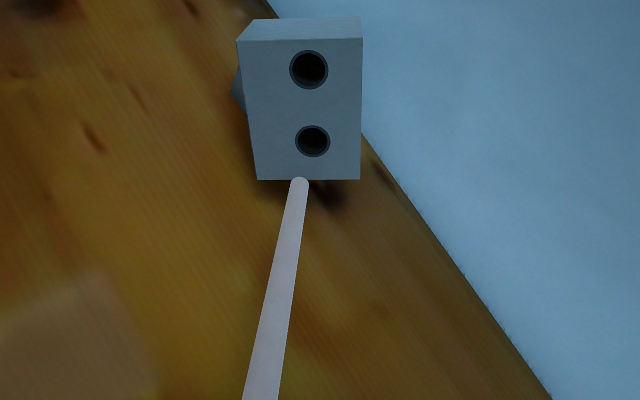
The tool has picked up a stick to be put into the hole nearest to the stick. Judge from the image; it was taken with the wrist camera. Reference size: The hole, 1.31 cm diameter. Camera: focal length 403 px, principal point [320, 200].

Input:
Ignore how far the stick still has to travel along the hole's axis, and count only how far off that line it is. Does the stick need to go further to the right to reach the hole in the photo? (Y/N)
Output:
Y

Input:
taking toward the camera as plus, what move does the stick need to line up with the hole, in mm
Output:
+5.1 mm

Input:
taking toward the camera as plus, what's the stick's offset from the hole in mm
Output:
-5.1 mm

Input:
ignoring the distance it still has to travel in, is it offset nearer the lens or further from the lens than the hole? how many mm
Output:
further from the lens, 5.1 mm

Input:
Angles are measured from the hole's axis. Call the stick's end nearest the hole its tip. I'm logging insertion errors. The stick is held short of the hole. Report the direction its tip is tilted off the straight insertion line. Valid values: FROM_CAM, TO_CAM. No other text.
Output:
FROM_CAM

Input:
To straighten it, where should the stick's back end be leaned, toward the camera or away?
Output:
It should be leaned away from the camera.
